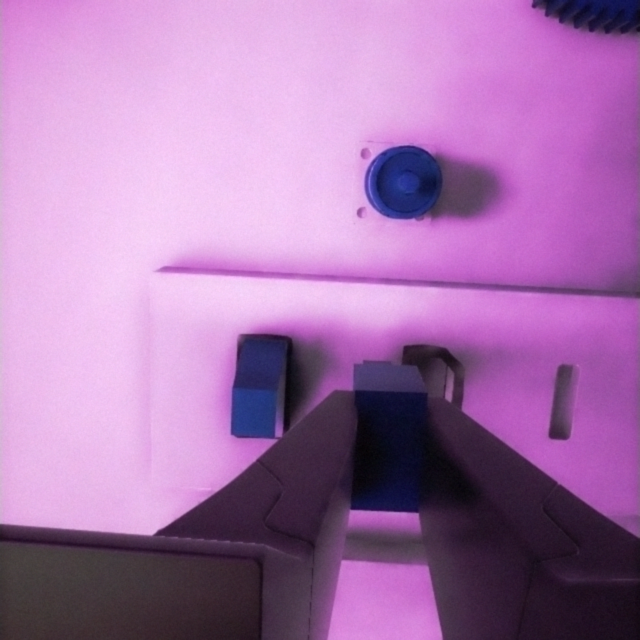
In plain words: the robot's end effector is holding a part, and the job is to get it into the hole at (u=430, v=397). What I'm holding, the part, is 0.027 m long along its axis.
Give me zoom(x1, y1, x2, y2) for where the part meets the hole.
zoom(230, 240, 480, 490)
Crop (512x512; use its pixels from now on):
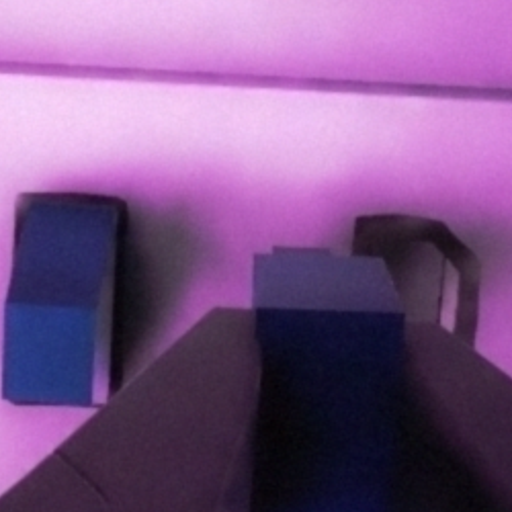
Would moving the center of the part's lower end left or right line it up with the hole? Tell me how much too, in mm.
Right, 10.4 mm
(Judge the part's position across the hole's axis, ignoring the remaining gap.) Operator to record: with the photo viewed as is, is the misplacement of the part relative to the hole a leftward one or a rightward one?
Leftward
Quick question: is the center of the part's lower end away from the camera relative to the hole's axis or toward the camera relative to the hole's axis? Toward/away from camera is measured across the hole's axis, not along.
Toward
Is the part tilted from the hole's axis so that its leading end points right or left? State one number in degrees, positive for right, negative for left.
0
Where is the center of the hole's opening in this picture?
(410, 322)
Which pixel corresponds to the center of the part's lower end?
(306, 327)
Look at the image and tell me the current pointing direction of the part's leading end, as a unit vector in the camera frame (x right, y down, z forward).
[0.04, -0.20, 0.98]
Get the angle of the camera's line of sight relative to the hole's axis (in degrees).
21°
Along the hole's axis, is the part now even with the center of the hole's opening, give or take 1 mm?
No
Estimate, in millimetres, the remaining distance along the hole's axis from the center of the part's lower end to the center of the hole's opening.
7.9 mm
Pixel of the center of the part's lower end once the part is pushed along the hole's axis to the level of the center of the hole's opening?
(302, 302)
